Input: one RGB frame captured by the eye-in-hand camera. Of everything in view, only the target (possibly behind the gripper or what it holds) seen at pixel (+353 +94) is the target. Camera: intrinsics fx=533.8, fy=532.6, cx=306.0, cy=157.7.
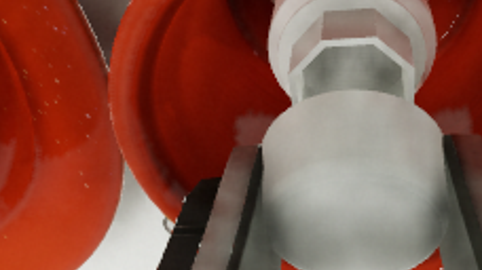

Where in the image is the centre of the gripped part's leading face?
(352, 160)

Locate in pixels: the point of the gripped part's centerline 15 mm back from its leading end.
(353, 231)

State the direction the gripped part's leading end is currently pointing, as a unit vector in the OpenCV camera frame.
[0.04, -0.73, 0.68]

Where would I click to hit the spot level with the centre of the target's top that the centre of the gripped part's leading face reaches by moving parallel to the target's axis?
(351, 100)

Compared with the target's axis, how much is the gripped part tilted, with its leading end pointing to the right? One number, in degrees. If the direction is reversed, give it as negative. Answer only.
0

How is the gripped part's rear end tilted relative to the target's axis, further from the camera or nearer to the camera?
Further

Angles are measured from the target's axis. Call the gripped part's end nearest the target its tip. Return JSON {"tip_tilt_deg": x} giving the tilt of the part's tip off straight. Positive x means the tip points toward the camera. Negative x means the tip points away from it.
{"tip_tilt_deg": 6}

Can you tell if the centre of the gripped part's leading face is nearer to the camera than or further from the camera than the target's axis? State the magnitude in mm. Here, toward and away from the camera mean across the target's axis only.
Further, 1.5 mm
